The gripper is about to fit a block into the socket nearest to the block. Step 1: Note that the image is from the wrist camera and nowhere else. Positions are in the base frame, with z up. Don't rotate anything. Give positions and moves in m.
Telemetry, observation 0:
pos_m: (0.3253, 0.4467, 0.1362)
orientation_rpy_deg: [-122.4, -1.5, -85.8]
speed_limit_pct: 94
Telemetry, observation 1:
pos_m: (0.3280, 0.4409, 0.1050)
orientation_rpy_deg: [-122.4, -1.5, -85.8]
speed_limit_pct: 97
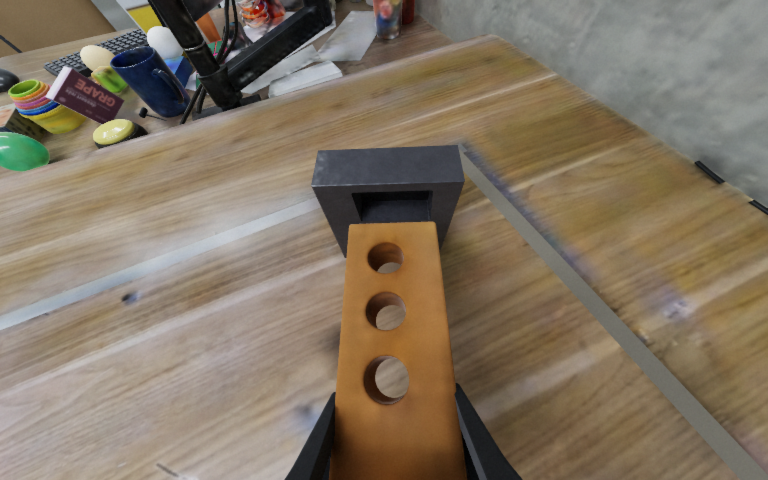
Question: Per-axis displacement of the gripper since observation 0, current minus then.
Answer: (0.0027, -0.0058, -0.0312)
